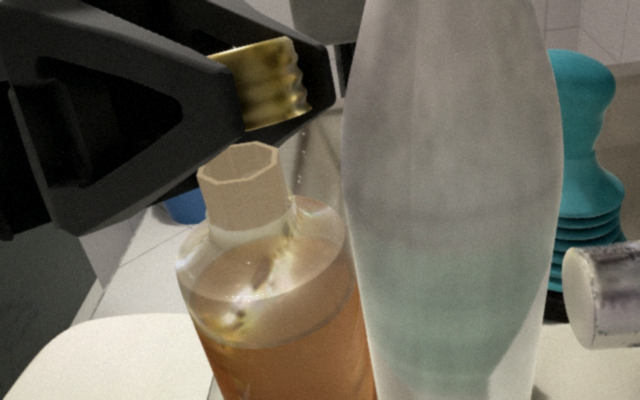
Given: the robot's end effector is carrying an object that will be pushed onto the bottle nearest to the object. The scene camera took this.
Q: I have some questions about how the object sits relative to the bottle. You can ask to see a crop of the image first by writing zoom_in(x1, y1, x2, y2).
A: zoom_in(140, 40, 350, 250)
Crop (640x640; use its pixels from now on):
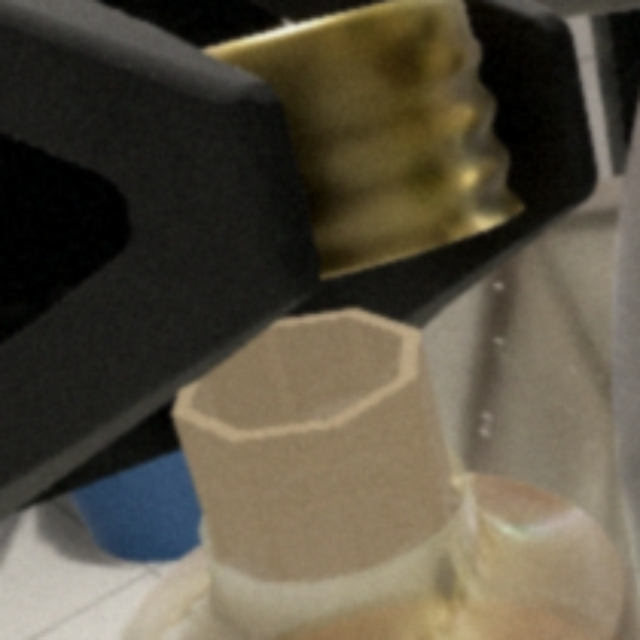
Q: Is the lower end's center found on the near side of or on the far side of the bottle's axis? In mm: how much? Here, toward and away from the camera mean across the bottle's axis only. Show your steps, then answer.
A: Lower end at (366, 247), bottle at (299, 370)
Gap along the axis ≈ 6.9 mm
Pushed straight on, it lands at (384, 322)
Its miss has a component of 27.2 px to the far side
Scale that way ≈ 5.56 px/mm
Offset = 27.2 / 5.56 = 4.9 mm
Answer: far side, 4.9 mm
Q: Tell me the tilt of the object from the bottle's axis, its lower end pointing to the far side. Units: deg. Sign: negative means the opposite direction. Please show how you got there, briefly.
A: If it were straight, the object would be seen about 66° from end-on
It's seen about 84° from end-on
Its top leans 84 - 66 = 18° to the far side, so its lower end points to the near side
Answer: -18
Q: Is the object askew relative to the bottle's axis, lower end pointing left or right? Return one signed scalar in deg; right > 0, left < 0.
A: 2
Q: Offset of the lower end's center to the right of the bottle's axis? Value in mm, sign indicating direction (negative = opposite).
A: 7.6
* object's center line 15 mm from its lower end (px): (314, 62)
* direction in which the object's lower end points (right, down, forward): [0.24, 0.93, 0.26]
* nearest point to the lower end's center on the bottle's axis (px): (278, 294)
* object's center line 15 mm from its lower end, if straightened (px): (325, 70)
